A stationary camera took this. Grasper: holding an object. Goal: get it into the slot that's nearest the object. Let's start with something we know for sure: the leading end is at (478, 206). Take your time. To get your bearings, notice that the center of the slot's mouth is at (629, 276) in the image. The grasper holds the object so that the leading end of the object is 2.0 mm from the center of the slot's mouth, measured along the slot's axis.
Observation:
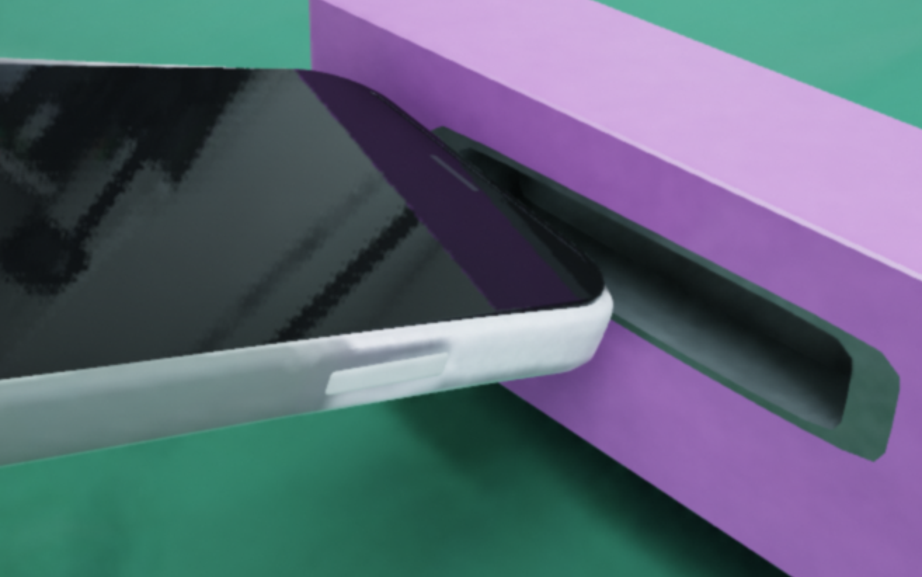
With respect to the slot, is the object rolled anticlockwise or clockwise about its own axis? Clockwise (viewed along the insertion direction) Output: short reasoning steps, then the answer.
Across its leading end, its midline runs from (466, 238) to (490, 172)
Matched to the slot, that would run from (470, 241) to (486, 170)
So it's rolled about 9° clockwise
Answer: clockwise

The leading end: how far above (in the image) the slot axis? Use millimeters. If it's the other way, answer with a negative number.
17.6

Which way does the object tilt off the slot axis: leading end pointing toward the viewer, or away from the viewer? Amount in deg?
away, 9°

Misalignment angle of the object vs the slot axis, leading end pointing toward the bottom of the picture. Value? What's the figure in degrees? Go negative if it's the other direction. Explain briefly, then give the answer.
Leading end at (478, 206)
50 mm back along its center line: (198, 220)
If it were straight, that would be at (191, 307)
The difference has a component of 75.4 px toward the top of the picture
At about 7.65 px/mm, that's 75.4 / 7.65 = 9.9 mm
Its back end leans asin(9.9 / 50) = 11° that way, so its leading end points toward the bottom of the picture
Answer: 11

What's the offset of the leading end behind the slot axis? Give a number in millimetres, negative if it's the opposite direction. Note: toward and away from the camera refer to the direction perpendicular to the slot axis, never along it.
25.1

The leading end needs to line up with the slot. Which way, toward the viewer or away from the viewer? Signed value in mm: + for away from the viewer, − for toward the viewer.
-25.1

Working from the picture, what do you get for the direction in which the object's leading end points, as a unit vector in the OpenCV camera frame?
[0.70, -0.09, 0.71]

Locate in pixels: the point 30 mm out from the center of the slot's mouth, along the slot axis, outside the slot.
(465, 345)

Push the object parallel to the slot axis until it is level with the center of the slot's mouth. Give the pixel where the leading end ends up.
(488, 202)

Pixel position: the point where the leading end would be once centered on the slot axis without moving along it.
(619, 280)
